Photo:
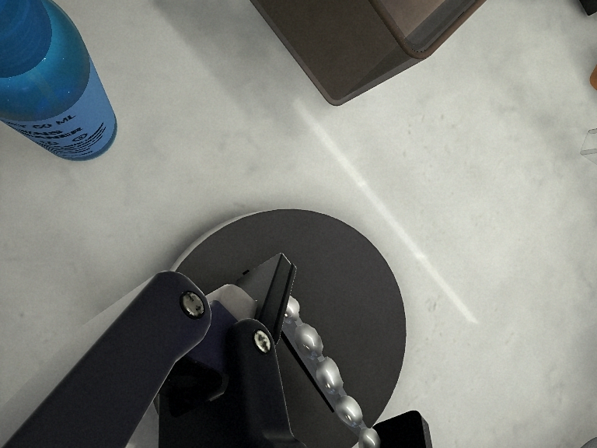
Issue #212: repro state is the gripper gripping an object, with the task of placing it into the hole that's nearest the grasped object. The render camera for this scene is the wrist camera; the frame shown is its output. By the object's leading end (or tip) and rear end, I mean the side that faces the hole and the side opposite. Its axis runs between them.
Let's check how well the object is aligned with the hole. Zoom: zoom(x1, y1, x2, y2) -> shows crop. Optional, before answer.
zoom(180, 188, 440, 448)
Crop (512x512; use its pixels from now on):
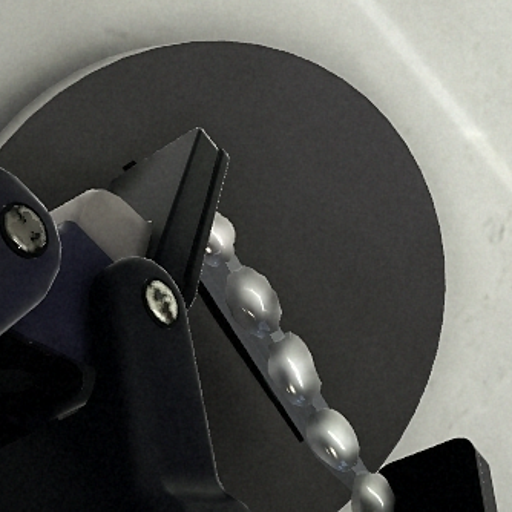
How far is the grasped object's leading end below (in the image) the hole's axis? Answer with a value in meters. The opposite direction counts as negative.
-0.0005
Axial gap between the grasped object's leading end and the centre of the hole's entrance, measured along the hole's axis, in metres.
0.0079 m
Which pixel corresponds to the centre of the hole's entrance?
[219, 307]
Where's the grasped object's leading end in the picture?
[230, 316]
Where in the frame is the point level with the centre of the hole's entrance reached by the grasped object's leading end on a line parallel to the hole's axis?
[218, 305]
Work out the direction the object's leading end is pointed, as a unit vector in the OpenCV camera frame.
[-0.34, 0.03, 0.94]
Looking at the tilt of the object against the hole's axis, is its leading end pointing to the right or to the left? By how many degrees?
Left, 1°
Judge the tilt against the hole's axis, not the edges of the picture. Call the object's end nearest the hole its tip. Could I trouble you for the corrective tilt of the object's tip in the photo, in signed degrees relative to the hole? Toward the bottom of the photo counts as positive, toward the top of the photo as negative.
-2°
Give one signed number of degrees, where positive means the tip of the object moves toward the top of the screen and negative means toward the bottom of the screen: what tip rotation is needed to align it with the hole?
2
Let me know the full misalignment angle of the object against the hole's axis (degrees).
2°
